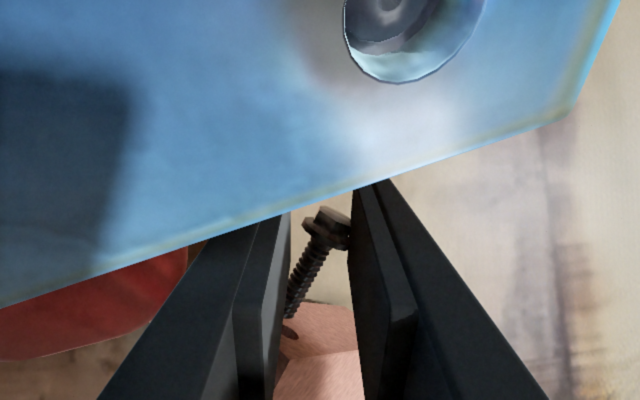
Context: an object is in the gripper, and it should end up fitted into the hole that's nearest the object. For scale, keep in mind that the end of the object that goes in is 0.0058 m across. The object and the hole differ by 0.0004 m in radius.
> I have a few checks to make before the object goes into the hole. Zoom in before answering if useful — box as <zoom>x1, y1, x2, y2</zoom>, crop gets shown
<zoom>210, 180, 400, 370</zoom>
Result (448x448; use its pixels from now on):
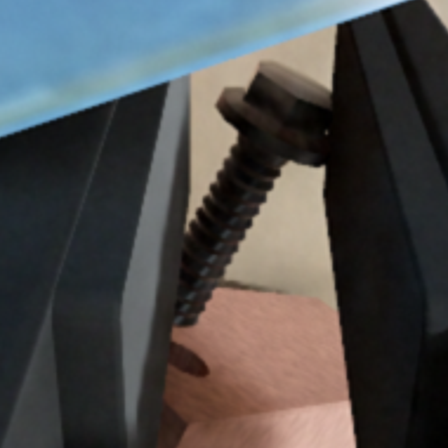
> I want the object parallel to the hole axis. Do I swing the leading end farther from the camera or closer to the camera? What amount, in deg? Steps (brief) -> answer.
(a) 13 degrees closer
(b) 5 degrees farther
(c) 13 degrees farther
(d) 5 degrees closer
If it were straight, the object would be seen about 73° from end-on
It's seen about 60° from end-on
Its back end leans 73 - 60 = 13° closer to the camera, so its leading end points farther from the camera
So: a
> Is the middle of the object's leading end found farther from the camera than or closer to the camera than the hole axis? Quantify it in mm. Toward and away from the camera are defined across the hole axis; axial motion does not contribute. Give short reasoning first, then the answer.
Leading end at (171,313), hole at (181,357)
Gap along the axis ≈ 2.7 mm
Pushed straight in, it lands at (158,336)
Its miss has a component of 6.4 px farther from the camera
Scale that way ≈ 3.46 px/mm
Offset = 6.4 / 3.46 = 1.8 mm
So: 1.8 mm farther
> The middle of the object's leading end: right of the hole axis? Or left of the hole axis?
Left
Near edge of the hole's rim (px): (176,368)
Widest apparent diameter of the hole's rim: 65 px
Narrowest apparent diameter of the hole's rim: 23 px
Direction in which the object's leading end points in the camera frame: [-0.46, 0.86, 0.19]
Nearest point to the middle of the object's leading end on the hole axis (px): (194,333)
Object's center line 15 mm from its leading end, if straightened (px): (240,185)
